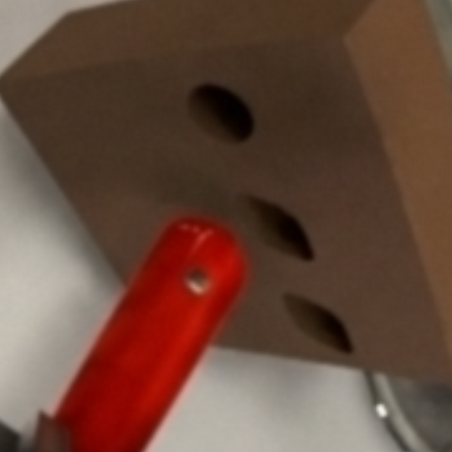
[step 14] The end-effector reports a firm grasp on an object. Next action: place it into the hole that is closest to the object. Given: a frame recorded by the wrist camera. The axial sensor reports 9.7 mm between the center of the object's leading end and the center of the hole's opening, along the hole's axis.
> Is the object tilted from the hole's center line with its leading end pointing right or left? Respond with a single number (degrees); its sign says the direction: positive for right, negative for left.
-4
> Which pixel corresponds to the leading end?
(220, 230)
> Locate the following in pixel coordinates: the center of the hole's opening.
(274, 227)
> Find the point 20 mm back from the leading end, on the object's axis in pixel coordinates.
(175, 303)
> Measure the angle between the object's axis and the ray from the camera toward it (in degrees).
55 deg
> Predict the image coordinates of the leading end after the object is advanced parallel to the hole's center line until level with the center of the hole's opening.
(243, 199)
